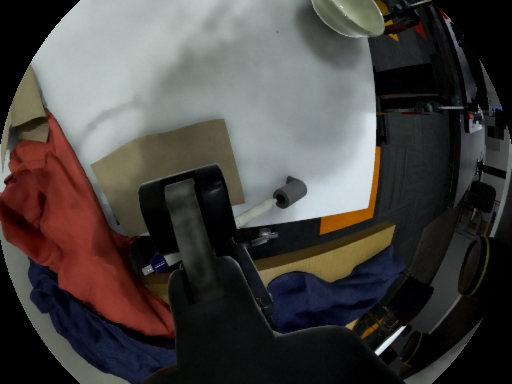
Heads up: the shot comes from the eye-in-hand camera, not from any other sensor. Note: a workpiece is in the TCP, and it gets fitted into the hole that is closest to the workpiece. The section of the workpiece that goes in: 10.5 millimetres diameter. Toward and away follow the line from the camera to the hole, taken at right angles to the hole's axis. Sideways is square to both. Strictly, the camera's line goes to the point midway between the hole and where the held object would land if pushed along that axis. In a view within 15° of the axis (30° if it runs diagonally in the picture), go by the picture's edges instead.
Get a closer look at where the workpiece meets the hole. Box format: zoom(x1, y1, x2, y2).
zoom(220, 150, 320, 250)
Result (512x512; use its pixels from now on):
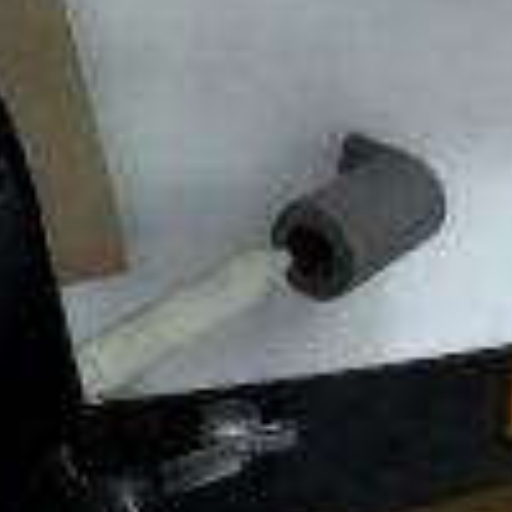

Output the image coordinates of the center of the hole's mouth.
[310, 252]

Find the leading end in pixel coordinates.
[287, 256]

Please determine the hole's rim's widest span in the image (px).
58 px

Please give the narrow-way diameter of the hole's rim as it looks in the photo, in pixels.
41 px

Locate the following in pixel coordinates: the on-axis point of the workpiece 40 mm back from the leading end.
[137, 342]

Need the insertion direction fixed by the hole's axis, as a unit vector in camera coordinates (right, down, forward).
[0.71, -0.33, 0.62]

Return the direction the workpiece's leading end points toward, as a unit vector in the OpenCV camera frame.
[0.74, -0.36, 0.57]

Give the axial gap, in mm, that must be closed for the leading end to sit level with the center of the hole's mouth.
4.3 mm

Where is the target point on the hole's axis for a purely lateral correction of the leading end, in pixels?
[297, 260]

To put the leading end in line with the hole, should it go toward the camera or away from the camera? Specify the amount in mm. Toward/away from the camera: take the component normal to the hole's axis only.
toward, 2.1 mm

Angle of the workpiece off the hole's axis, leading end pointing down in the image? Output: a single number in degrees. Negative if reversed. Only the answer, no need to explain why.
-0.6

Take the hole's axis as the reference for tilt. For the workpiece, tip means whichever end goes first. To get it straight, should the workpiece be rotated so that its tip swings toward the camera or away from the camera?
Away from the camera

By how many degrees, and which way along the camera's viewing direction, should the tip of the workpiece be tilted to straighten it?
3.9° away from the camera
